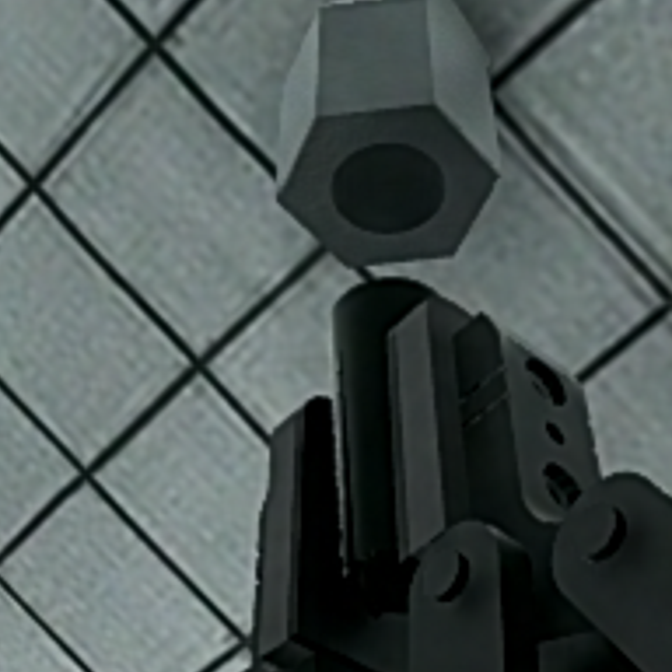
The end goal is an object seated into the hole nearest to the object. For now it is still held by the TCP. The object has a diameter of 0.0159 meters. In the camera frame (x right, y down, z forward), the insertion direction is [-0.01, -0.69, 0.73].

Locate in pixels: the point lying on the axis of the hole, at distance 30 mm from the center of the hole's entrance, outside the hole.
[393, 335]

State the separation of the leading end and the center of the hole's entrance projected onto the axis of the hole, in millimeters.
24.8 mm

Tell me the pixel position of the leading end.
[389, 320]

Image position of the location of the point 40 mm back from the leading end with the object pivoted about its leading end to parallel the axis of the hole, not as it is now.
[397, 568]

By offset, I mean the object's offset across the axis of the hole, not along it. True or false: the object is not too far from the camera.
False

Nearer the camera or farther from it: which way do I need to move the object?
Nearer the camera.

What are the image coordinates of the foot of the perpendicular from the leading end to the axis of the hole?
[392, 307]

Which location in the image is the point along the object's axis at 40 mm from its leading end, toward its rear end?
[406, 570]

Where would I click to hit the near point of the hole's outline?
[386, 142]

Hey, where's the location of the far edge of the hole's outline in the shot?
[389, 234]

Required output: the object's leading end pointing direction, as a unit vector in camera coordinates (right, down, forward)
[-0.04, -0.69, 0.72]

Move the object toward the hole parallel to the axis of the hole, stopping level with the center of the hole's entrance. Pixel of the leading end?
[385, 202]

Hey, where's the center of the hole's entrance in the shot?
[388, 189]

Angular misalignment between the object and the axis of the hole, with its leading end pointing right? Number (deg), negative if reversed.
-1

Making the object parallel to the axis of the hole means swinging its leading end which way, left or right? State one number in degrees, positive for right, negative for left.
+1
